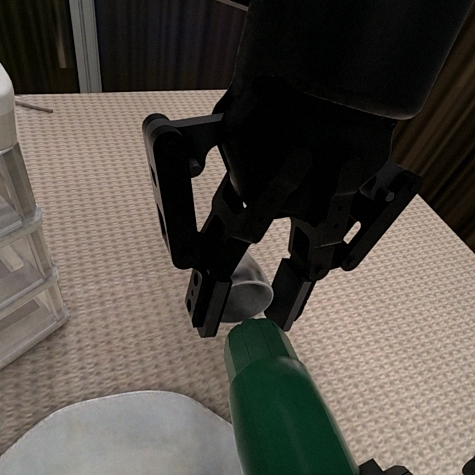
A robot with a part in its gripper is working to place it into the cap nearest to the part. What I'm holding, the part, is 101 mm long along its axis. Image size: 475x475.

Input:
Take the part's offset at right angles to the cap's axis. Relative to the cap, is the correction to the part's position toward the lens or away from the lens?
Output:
Away from the lens

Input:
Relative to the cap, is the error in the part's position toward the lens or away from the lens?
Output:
Toward the lens

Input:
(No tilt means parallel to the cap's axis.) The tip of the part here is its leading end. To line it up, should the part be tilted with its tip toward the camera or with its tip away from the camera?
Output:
Tilt it 21° with its tip toward the camera.

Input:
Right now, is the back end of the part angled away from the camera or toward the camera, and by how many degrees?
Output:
Toward the camera, 21 degrees

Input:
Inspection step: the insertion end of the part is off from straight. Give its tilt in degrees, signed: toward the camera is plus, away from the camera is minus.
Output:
-21°
